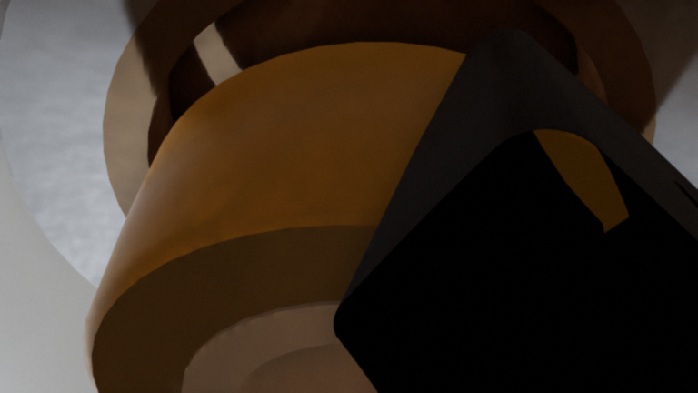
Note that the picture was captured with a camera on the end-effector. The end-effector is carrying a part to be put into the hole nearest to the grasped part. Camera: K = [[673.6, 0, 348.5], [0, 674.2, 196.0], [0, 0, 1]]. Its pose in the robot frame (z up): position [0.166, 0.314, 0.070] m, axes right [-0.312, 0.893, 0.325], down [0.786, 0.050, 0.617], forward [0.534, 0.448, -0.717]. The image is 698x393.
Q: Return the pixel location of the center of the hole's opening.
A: (378, 180)
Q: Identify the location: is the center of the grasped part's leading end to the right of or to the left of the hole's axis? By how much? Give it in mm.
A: 0.3 mm left
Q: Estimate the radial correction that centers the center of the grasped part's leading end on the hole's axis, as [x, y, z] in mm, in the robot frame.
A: [-2.1, -0.7, 0.1]
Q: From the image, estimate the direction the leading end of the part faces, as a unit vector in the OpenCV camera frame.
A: [0.07, -0.69, 0.72]
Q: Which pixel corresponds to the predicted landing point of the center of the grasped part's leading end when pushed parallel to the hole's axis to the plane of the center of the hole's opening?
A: (377, 196)
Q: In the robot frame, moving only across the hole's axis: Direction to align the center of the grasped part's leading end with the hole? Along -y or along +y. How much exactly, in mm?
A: 0.7 mm -y
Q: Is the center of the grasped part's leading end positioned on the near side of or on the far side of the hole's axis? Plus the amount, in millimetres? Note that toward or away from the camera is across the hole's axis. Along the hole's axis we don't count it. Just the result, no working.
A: 2.1 mm to the far side
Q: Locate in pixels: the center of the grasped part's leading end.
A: (380, 236)
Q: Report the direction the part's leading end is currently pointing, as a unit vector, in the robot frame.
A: [-0.18, 0.36, -0.92]
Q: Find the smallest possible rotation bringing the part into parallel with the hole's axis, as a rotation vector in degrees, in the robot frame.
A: [-5, -3, 0]
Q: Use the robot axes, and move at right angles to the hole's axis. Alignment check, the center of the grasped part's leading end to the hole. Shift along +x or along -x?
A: -x
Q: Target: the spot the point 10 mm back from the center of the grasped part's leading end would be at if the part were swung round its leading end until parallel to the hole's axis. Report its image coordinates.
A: (386, 323)
